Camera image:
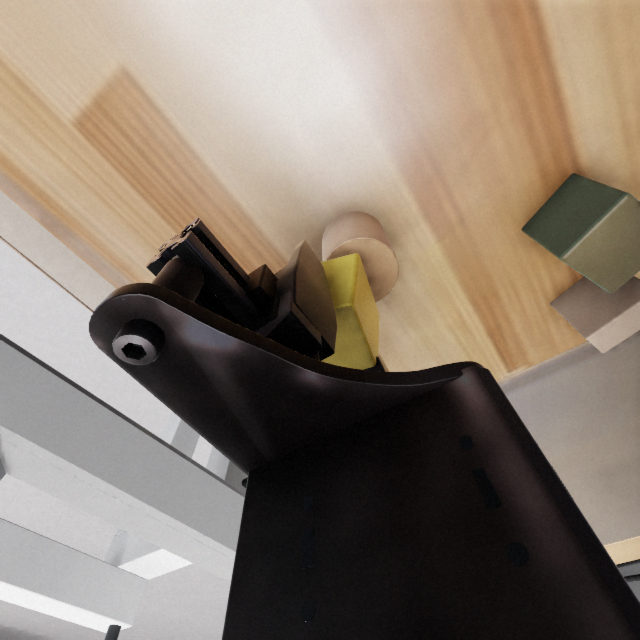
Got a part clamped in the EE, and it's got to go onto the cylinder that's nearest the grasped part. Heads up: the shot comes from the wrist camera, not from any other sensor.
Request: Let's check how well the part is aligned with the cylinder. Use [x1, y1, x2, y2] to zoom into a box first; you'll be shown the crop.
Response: [180, 160, 420, 400]
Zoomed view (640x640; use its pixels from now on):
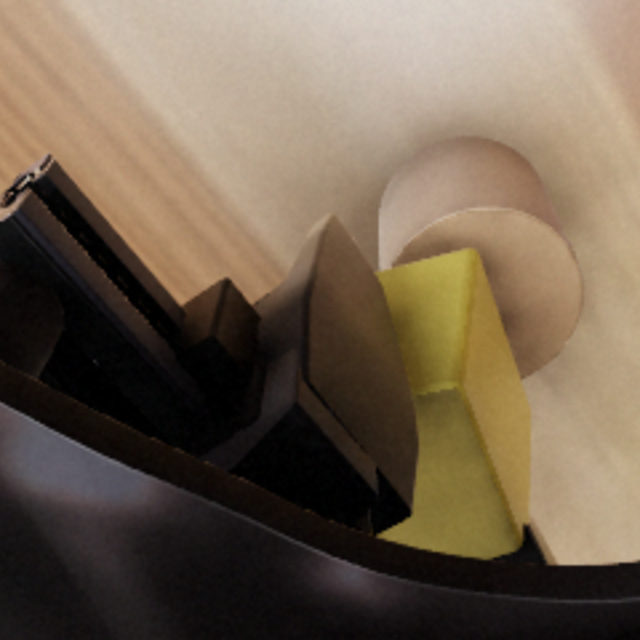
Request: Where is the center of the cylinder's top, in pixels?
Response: x=482, y=305
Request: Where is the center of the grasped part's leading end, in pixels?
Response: x=402, y=356
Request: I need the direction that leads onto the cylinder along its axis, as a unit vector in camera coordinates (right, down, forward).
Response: [-0.01, -0.57, 0.82]
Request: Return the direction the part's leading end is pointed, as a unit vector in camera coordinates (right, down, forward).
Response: [0.14, -0.64, 0.75]
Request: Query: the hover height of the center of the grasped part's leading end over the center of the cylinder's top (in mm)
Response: 5.8 mm
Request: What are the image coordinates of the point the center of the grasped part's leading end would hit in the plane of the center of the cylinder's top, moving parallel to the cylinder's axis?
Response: x=400, y=335
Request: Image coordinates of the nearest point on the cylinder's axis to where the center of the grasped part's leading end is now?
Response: x=487, y=325
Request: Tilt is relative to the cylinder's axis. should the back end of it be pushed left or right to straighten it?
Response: right
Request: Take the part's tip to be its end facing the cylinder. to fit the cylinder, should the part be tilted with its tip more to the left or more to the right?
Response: left
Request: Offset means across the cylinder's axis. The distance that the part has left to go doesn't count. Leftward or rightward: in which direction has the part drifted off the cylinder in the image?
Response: Leftward
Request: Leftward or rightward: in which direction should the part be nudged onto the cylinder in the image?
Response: Rightward
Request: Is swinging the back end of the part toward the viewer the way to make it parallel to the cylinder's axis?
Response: yes
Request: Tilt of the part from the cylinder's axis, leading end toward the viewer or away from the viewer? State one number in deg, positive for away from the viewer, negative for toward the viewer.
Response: -4
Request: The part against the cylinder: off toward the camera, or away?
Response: away
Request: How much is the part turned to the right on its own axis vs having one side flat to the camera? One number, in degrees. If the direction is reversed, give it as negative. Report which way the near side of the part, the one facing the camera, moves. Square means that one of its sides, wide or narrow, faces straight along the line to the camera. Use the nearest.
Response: -29
